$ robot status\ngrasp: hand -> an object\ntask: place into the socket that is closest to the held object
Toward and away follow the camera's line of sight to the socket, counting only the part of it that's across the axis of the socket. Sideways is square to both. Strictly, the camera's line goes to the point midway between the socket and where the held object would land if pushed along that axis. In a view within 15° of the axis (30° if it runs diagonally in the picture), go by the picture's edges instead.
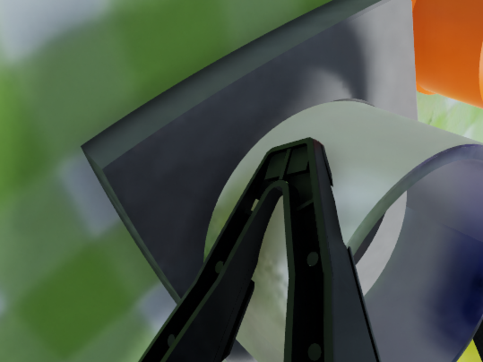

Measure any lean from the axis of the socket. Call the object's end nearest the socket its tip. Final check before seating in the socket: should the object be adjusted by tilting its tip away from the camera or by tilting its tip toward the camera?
It should be adjusted by tilting its tip 7.9° toward the camera.

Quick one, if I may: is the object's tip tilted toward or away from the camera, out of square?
Away

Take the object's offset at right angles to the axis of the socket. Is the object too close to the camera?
Yes.
